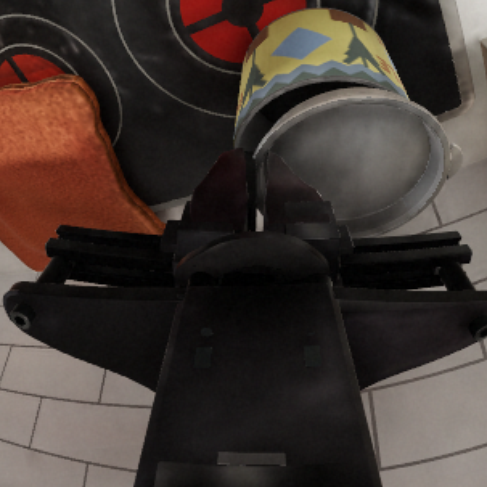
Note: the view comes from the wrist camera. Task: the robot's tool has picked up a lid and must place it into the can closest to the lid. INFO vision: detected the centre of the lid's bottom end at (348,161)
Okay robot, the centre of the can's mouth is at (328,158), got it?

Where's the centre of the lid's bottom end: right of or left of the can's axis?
right
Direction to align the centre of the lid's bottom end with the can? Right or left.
left
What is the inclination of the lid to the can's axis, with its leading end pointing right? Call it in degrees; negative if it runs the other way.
-1
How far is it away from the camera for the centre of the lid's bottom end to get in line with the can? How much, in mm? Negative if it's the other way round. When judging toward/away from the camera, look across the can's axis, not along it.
-2
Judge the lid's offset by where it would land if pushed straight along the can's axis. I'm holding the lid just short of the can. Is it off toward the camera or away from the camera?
It's off away from the camera.
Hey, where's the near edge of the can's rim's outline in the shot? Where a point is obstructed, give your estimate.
(314,83)
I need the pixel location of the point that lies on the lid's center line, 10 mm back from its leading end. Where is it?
(352,182)
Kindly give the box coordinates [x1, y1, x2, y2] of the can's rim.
[238, 81, 415, 216]
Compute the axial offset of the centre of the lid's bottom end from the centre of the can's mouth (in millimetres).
1
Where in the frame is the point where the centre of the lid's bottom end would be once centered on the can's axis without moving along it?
(328,159)
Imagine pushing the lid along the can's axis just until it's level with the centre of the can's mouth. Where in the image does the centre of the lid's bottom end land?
(347,159)
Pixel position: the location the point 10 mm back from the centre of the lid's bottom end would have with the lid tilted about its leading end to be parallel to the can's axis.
(352,182)
